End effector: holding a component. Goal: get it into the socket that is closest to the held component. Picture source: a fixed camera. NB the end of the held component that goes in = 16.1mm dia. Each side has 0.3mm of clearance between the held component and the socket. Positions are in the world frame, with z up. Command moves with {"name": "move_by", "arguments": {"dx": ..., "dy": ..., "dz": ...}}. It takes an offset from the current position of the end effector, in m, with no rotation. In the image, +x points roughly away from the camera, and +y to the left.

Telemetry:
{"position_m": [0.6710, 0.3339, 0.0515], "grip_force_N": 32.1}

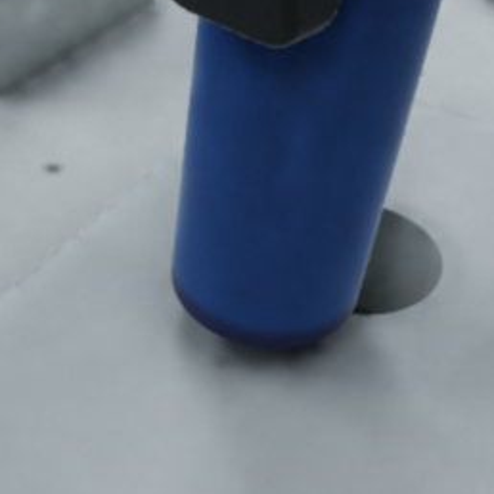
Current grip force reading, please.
32.1 N

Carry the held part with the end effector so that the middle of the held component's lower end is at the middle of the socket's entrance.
{"name": "move_by", "arguments": {"dx": 0.0086, "dy": -0.0079, "dz": -0.0030}}
